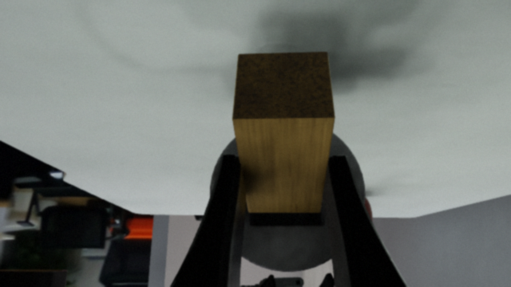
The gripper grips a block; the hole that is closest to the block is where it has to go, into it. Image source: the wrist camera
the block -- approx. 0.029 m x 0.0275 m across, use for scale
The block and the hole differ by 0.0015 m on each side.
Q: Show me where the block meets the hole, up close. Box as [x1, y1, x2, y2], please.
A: [150, 30, 380, 260]
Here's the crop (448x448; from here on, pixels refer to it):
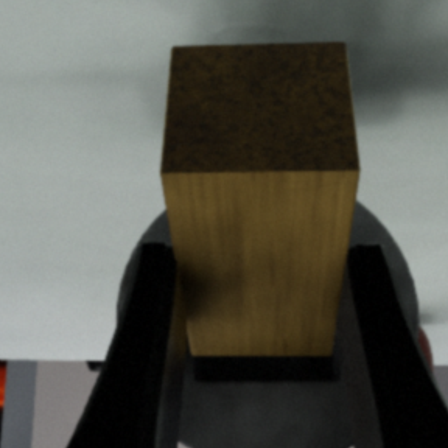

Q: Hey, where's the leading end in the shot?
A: (260, 297)

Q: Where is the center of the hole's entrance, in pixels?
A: (265, 312)

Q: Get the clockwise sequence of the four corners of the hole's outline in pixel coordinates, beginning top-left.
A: (194, 247), (334, 245), (340, 381), (194, 381)

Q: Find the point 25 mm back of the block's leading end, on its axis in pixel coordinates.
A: (259, 229)

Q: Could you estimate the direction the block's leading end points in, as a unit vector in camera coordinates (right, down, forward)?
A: [0.06, 0.59, 0.80]

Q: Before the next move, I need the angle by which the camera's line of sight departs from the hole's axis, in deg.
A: 9

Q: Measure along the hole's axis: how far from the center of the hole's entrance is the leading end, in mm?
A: Unclear when looking along the axis: probably 2 to 21 mm. A look from the side would settle it.

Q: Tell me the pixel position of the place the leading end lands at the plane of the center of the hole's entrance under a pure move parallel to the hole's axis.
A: (260, 304)

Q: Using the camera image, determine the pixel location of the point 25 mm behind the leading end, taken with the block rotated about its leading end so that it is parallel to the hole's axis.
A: (260, 272)

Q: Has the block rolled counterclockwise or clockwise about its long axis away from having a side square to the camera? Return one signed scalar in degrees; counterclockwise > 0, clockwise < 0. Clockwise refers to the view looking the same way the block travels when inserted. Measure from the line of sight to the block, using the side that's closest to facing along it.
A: 0

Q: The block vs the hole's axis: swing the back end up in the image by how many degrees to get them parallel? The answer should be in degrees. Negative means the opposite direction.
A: -20

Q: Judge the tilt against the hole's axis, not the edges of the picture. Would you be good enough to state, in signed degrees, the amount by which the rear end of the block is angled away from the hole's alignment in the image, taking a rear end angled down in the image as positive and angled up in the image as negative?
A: -20°

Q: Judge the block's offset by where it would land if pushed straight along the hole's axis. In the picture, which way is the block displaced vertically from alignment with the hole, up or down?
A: Up

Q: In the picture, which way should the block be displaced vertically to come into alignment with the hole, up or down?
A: Down
